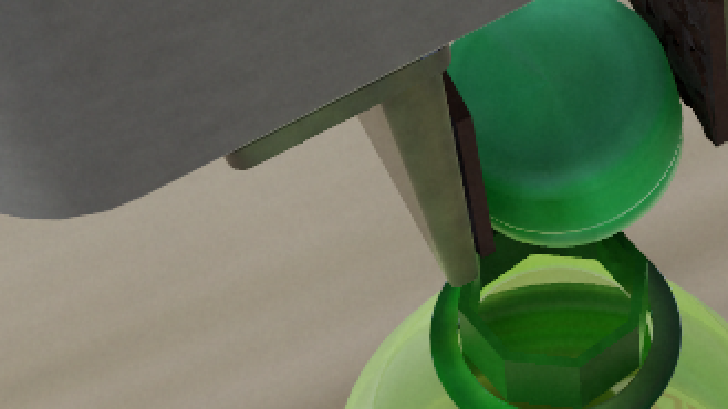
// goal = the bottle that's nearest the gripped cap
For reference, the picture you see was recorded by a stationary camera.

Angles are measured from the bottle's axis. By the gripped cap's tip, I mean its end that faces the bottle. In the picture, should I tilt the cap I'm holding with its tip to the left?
Yes

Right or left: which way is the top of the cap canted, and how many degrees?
Left, 7.0 degrees

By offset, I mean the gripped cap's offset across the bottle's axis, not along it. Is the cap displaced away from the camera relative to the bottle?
Yes

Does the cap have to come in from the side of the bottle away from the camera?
Yes

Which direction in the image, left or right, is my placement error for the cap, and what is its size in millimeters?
Right, 3 mm

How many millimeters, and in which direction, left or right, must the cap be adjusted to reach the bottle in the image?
3 mm, left

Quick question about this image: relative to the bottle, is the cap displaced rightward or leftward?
It's displaced rightward.
